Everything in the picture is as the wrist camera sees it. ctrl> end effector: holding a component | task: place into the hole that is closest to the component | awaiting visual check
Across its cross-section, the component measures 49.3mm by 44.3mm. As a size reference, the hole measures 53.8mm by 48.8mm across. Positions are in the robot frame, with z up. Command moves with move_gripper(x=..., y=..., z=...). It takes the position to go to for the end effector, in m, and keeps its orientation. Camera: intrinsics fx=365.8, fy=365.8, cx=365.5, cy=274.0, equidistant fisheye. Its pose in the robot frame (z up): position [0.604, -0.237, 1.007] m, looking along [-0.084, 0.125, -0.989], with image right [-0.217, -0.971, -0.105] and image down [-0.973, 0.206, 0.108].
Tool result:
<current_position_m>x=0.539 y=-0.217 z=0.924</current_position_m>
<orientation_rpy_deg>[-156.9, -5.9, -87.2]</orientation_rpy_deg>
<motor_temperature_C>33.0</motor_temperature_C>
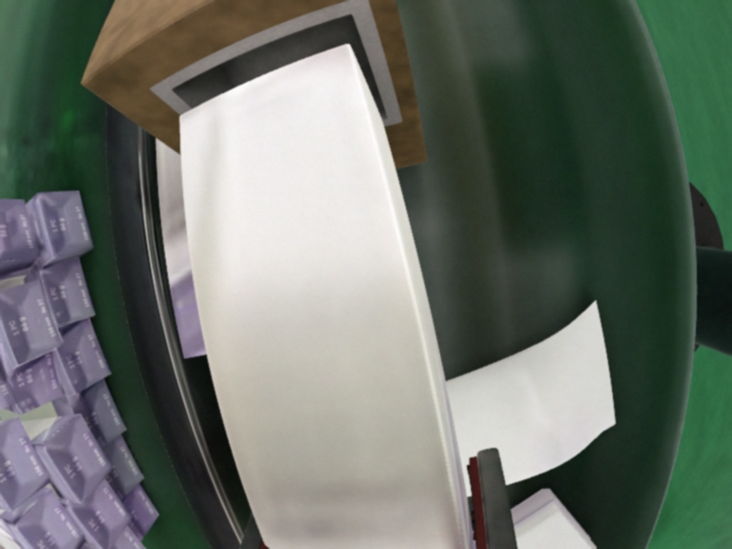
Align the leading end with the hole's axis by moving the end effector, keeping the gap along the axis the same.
move_gripper(x=0.539, y=-0.217, z=0.924)
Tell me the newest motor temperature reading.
33.0 C
